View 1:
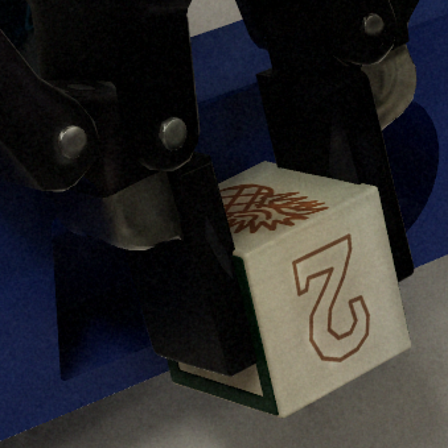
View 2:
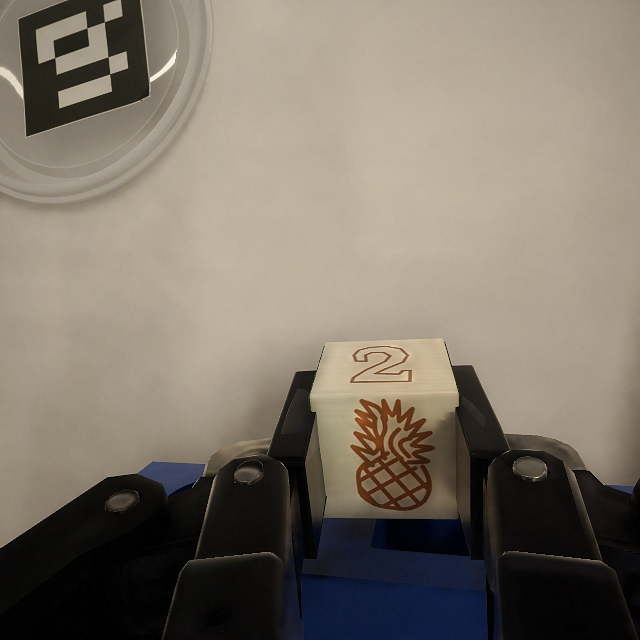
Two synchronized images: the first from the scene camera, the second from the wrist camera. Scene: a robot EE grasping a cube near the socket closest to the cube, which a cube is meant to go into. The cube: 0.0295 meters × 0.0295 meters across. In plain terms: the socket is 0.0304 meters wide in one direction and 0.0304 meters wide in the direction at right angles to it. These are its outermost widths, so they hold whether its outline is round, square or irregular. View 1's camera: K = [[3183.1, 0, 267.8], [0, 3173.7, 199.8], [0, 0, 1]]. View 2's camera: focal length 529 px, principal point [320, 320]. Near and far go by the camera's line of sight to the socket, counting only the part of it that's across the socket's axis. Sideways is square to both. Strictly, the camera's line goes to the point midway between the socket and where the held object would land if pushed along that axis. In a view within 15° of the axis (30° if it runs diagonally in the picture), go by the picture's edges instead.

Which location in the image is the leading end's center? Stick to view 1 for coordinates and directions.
[218, 271]

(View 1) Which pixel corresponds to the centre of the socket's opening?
[128, 273]

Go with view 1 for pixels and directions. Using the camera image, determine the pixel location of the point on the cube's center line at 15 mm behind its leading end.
[274, 286]

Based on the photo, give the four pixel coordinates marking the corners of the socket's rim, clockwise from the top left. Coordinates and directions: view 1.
[50, 220], [195, 166], [202, 324], [60, 382]

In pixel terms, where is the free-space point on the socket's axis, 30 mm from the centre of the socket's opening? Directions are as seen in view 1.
[242, 335]

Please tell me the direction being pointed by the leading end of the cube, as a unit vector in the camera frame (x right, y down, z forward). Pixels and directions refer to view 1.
[-0.63, -0.15, 0.76]

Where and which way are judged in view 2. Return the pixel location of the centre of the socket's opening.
[443, 516]

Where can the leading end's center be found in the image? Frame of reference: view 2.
[388, 477]

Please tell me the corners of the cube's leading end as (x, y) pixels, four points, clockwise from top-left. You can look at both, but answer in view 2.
[332, 444], [445, 443], [460, 520], [319, 519]

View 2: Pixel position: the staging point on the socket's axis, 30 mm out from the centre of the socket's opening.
[441, 391]

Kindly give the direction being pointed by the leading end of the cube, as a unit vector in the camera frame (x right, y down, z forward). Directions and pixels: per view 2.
[0.08, 0.95, 0.31]

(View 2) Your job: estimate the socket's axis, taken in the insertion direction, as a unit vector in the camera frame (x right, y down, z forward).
[0.05, 0.99, 0.14]

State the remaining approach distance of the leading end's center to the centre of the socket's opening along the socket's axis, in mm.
8.5 mm

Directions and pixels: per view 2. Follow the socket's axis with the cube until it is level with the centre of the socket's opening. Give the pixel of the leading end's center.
[389, 511]

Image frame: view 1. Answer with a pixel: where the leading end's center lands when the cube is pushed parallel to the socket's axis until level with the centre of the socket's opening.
[186, 254]

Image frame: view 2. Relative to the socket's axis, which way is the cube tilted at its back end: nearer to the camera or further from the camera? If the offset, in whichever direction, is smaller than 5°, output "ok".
Nearer

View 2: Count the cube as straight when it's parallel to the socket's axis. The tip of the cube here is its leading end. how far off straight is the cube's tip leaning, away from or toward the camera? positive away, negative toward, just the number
+10°

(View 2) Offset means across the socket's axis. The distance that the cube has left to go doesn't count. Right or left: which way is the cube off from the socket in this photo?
It's off to the left.

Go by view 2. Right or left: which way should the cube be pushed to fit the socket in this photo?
It should be pushed to the right.

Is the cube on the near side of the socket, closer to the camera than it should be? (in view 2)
No

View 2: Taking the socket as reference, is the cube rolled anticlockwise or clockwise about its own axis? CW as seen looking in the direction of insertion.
Anticlockwise

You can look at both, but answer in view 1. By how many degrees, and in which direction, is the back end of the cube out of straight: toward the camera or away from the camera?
7°, toward the camera
